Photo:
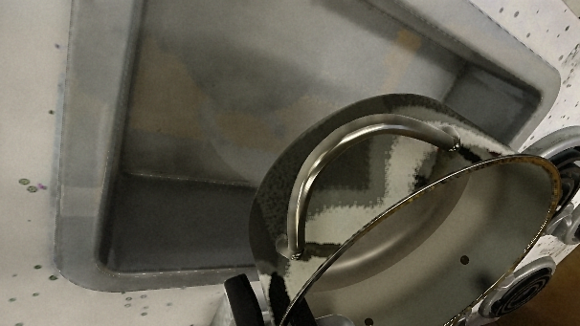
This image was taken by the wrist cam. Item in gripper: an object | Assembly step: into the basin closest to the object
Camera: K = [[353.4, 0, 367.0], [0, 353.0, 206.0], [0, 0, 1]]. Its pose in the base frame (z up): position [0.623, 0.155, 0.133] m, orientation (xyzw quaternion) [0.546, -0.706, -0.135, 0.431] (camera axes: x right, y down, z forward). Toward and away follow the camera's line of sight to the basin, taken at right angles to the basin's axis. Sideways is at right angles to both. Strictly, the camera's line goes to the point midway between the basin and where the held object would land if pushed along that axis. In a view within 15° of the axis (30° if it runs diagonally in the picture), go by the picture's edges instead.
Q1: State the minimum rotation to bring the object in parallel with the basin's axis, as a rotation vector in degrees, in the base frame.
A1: [-1, 0, 0]
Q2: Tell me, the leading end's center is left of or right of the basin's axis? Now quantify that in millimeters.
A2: left, 8.6 mm
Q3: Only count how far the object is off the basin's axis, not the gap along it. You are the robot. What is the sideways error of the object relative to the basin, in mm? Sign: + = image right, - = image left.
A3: -8.6 mm
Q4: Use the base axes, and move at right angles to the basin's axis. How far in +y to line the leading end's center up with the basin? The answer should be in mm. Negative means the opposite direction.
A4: -11.1
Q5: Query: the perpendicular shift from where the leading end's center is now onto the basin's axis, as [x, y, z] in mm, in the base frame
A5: [-4.3, -11.1, 0.0]
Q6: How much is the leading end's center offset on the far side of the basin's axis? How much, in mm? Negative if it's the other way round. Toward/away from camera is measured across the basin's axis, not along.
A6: -8.2
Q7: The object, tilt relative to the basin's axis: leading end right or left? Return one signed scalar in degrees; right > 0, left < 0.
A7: -1
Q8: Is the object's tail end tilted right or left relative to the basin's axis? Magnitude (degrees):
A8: right, 1 degree
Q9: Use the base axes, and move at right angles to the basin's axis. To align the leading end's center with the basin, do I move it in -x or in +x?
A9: -x
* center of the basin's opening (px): (363, 170)
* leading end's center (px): (360, 193)
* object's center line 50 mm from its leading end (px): (414, 267)
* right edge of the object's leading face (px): (441, 131)
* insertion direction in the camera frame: [-0.46, -0.66, 0.59]
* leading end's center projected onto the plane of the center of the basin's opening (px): (344, 171)
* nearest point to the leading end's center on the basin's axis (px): (379, 191)
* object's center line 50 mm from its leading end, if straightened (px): (412, 268)
